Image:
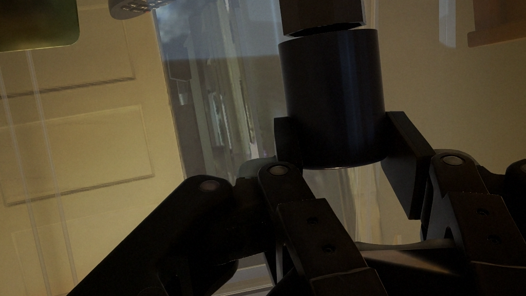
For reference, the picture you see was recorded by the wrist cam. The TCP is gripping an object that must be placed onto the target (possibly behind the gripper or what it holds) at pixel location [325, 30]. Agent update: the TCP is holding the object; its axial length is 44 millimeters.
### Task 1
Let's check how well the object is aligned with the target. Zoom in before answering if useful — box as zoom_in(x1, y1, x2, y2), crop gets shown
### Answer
zoom_in(240, 0, 460, 220)
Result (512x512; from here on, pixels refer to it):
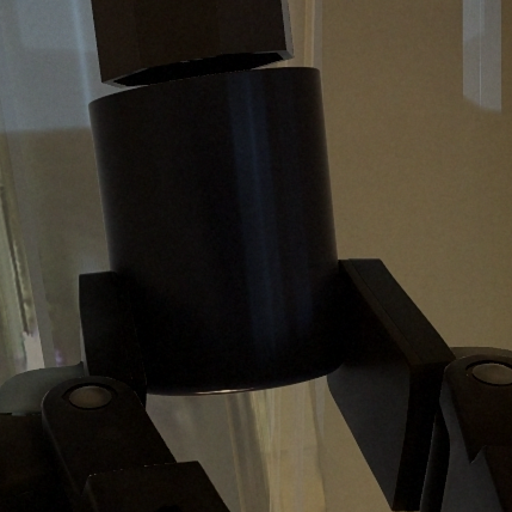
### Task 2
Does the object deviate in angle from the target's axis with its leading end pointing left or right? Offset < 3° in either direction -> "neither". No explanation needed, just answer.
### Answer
neither
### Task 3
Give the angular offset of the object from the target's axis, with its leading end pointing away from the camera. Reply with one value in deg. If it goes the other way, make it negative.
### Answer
0
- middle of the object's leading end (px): x=202, y=88
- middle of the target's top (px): x=198, y=70
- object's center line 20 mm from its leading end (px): x=217, y=221
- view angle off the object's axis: 84°
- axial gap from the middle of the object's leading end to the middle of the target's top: 2.5 mm
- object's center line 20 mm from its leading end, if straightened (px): x=218, y=221
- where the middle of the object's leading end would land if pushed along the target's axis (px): x=200, y=71
